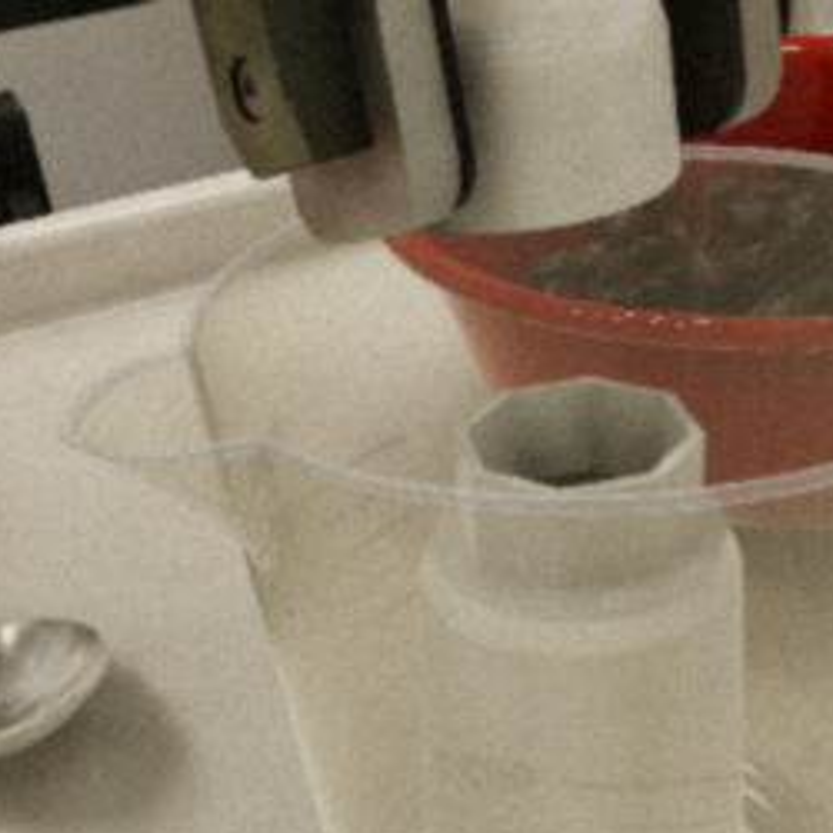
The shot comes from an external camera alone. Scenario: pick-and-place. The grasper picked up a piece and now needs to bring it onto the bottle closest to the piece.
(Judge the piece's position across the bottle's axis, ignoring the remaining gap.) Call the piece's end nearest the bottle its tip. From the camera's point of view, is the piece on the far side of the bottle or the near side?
The far side

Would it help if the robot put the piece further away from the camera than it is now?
No

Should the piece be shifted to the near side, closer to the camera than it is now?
Yes

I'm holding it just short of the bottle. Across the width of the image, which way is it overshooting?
To the left.

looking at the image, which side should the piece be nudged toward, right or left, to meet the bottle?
right

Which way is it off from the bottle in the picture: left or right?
Left
